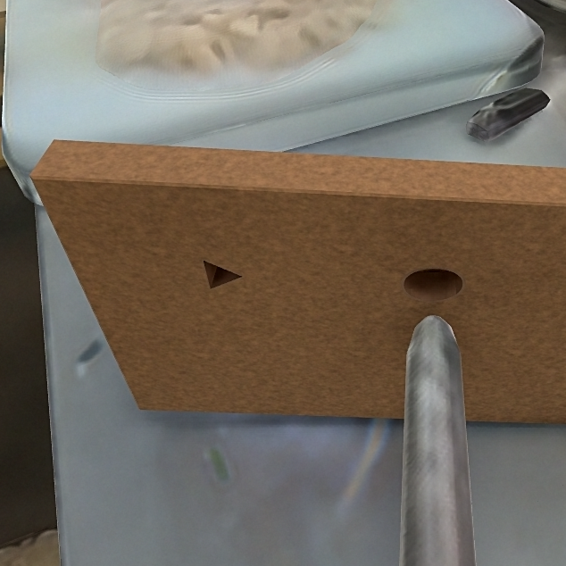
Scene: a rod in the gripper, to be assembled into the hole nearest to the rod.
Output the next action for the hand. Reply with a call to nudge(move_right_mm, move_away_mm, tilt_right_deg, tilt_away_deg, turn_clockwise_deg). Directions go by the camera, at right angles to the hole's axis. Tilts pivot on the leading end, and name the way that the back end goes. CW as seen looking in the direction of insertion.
nudge(0.3, -0.5, 0, 7, 0)
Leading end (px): (433, 320)
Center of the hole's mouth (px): (433, 285)
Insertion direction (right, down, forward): [0.00, -0.74, 0.68]
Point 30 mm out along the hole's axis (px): (435, 365)
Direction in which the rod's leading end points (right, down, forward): [0.00, -0.65, 0.76]
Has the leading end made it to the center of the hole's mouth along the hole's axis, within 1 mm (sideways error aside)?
No
